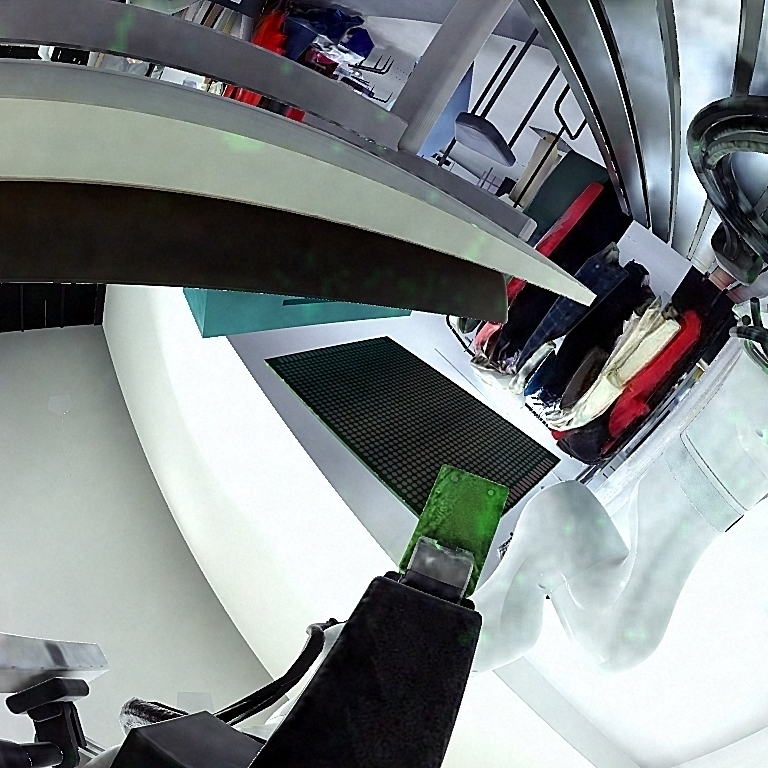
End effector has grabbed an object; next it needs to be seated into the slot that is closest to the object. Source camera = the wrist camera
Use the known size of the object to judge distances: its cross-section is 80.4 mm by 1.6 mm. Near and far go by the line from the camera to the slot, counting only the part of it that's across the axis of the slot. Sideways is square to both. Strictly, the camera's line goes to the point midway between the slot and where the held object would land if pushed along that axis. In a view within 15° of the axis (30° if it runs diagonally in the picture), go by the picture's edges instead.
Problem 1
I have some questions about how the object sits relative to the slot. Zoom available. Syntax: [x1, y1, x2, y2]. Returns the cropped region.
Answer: [200, 220, 670, 690]
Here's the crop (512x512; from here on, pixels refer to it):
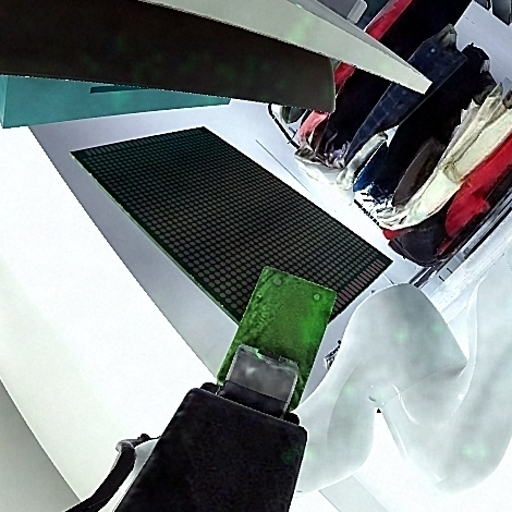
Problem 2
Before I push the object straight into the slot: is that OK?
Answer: No. Tilt the object's back end 10 degrees left and 5 degrees farther from the camera, pivoting on its leading end. Move the object 23 mm right and 17 mm farther from the camera. Then push it straight in.
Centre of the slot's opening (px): (156,85)
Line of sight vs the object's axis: 48 degrees
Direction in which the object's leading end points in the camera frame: [-0.66, -0.52, 0.54]
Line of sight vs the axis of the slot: 48 degrees
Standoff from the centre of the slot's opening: 36 mm
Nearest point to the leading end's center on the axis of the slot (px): (191,123)
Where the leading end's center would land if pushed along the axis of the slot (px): (111,97)
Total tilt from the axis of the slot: 11 degrees
